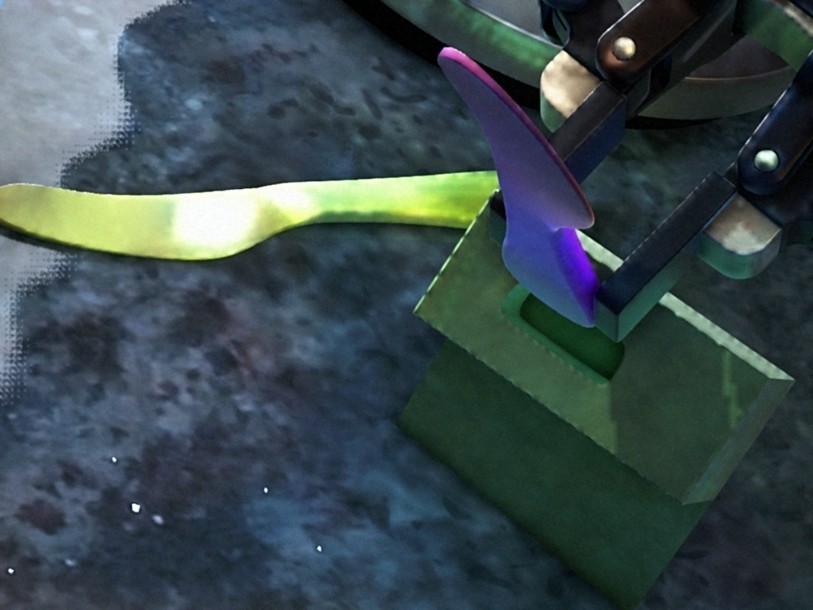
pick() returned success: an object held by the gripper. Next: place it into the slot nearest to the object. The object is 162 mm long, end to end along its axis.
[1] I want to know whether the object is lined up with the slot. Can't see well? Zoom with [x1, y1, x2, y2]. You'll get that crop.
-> [400, 160, 690, 450]
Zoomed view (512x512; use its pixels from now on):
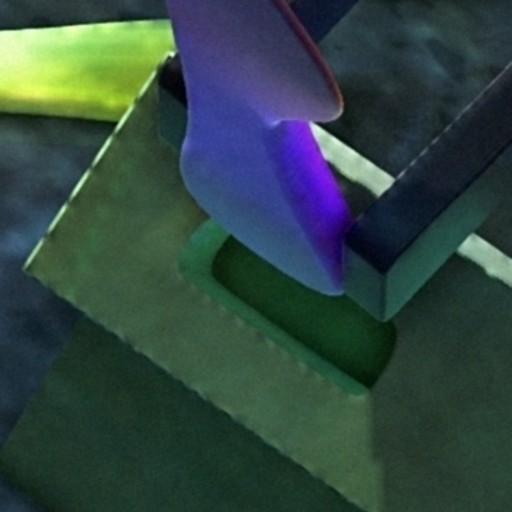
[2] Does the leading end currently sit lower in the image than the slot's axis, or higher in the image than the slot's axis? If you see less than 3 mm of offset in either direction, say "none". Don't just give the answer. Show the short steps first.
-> Leading end at (283, 234), slot at (294, 291)
Gap along the axis ≈ 4.9 mm
Pushed straight in, it lands at (292, 235)
Its miss has a component of 56.1 px up in the image
Scale that way ≈ 8.14 px/mm
Offset = 56.1 / 8.14 = 6.9 mm
Answer: higher
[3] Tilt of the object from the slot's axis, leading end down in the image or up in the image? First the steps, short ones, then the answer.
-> Leading end at (283, 234)
50 mm back along its center line: (257, 138)
If it were straight, that would be at (188, 216)
The difference has a component of 77.4 px up in the image
At about 8.88 px/mm, that's 77.4 / 8.88 = 8.7 mm
Its rear end leans asin(8.7 / 50) = 10° that way, so its leading end points down in the image
Answer: down
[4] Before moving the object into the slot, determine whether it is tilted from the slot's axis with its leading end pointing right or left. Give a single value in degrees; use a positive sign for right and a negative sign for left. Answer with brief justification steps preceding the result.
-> Leading end at (283, 234)
50 mm back along its center line: (257, 138)
If it were straight, that would be at (188, 216)
The difference has a component of 66.7 px right
At about 8.69 px/mm, that's 66.7 / 8.69 = 7.7 mm
Its rear end leans asin(7.7 / 50) = 9° that way, so its leading end points left
Answer: -9
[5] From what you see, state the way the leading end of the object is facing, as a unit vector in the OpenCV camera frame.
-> [0.11, 0.21, 0.97]
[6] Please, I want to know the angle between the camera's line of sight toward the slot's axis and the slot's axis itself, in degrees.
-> 12°
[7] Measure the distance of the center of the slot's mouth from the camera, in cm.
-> 63.9 cm
